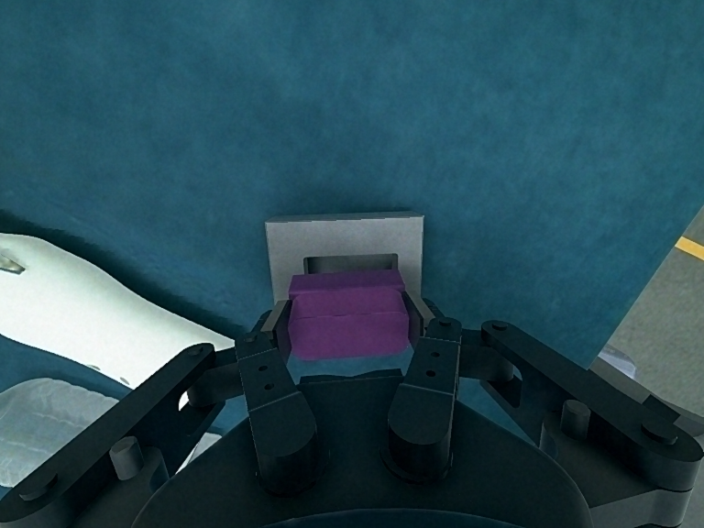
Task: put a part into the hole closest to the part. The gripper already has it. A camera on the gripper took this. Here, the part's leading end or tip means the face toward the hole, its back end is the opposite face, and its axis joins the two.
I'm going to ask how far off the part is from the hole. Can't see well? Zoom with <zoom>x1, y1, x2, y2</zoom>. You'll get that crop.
<zoom>220, 190, 410, 380</zoom>
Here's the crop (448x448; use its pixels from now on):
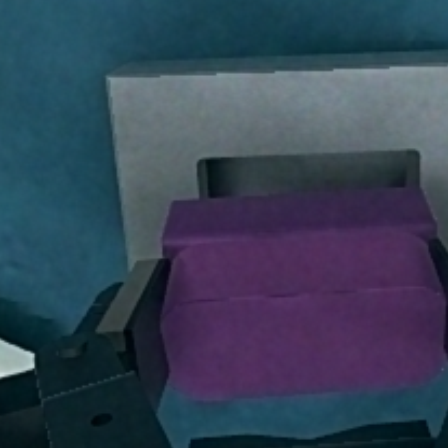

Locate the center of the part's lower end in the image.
[299, 244]

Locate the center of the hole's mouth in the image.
[310, 208]

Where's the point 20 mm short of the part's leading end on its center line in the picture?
[303, 292]

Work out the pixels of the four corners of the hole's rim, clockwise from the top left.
[195, 158], [420, 149], [419, 255], [204, 265]

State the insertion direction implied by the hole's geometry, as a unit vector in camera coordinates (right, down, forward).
[-0.05, -0.28, 0.96]

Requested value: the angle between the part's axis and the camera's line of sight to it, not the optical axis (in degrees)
35 deg

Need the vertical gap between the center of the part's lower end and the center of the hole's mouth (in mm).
29.8 mm

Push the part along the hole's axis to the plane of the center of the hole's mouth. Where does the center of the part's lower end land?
[296, 207]

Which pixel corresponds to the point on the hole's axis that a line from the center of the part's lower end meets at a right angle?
[316, 245]

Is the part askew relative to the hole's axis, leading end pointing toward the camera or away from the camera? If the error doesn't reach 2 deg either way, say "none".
Toward

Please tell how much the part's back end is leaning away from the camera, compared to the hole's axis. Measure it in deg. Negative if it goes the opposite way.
12
